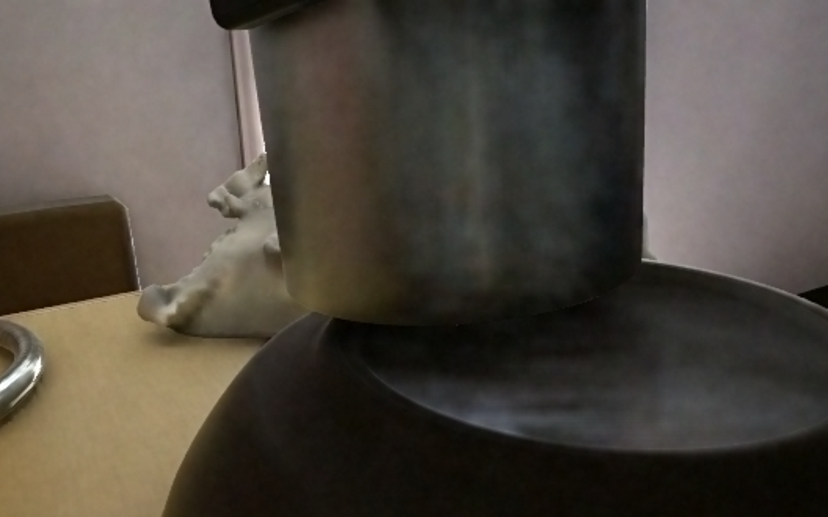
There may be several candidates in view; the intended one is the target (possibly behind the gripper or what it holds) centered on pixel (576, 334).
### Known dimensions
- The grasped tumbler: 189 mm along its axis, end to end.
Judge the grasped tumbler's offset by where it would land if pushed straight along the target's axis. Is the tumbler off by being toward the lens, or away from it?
Away from the lens, 17 mm.

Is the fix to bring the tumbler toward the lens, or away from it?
Toward the lens, 17 mm.

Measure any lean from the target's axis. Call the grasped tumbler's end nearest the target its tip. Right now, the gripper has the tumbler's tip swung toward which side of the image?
Right

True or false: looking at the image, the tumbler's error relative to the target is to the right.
False

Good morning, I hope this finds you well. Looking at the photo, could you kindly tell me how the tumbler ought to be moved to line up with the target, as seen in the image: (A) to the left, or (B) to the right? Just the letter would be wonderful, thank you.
B
